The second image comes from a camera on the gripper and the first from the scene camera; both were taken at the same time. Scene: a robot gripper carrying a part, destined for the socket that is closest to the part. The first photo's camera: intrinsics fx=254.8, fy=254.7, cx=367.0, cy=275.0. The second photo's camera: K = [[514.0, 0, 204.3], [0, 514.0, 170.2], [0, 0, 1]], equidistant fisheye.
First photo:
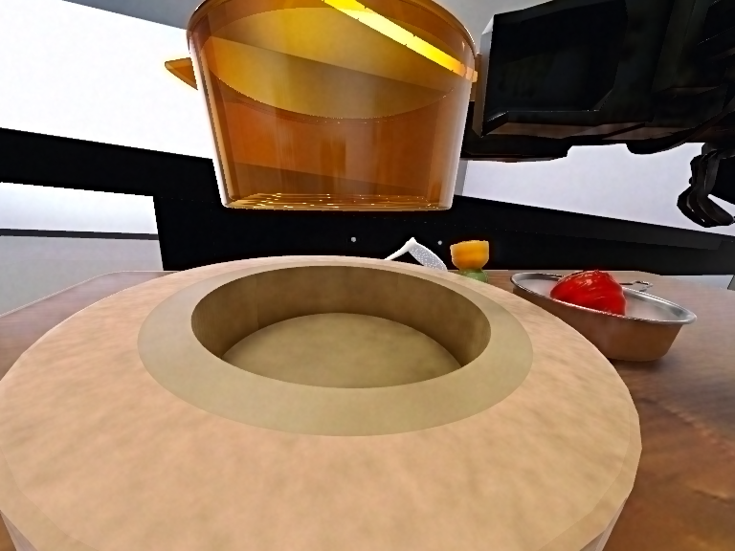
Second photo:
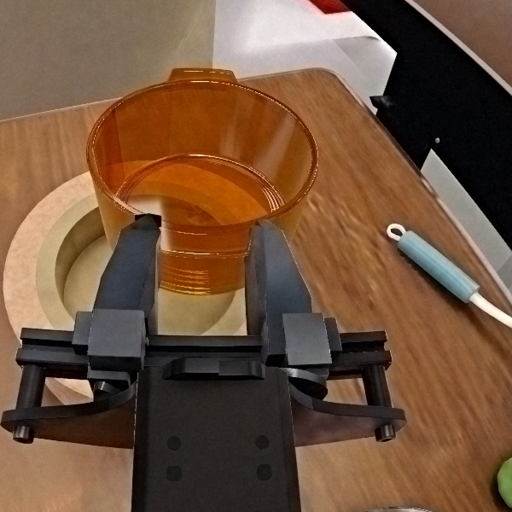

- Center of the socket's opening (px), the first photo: (348, 297)
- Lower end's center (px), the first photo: (341, 207)
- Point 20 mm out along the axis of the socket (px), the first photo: (352, 234)
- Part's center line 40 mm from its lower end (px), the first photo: (339, 81)
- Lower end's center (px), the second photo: (199, 217)
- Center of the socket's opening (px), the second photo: (146, 264)
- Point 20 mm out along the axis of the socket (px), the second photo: (145, 238)
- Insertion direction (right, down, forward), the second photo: [-0.06, 0.69, 0.73]
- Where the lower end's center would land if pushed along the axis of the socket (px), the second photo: (196, 253)
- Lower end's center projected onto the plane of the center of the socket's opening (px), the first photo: (338, 276)

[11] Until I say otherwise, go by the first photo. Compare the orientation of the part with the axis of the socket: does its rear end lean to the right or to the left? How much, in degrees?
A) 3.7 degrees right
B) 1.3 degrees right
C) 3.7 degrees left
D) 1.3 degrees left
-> C

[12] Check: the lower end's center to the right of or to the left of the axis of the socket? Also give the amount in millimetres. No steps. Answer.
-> Left, 4.0 mm

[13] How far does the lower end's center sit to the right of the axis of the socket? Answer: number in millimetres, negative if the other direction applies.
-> -4.0

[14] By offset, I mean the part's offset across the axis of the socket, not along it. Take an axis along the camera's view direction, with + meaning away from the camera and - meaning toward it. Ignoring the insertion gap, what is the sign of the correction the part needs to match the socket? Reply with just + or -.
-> -

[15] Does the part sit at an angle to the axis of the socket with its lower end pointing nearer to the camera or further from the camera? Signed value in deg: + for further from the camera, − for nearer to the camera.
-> 0.3
